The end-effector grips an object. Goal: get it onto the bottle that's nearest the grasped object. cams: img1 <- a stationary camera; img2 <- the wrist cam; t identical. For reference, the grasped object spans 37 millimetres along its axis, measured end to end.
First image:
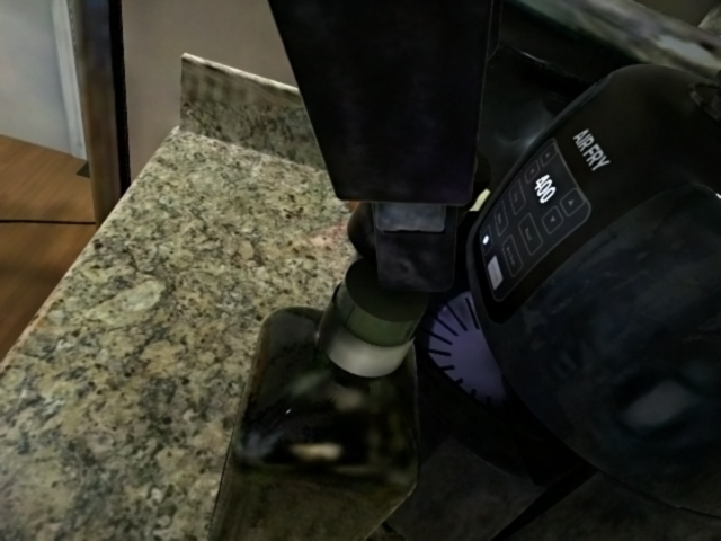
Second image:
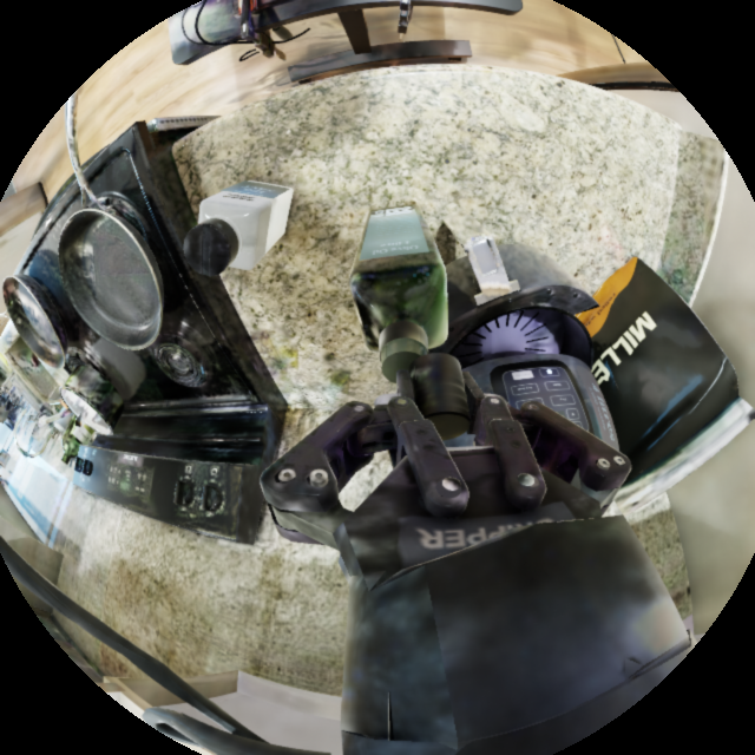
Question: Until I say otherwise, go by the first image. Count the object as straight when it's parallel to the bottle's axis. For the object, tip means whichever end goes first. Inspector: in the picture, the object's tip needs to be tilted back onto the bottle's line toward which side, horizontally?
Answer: Right
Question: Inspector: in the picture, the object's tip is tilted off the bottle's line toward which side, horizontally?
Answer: Left
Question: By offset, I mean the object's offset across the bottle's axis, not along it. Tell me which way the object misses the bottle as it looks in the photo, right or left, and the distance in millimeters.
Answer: Left, 5.7 millimeters
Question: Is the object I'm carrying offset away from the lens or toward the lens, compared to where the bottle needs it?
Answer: It's offset away from the lens.
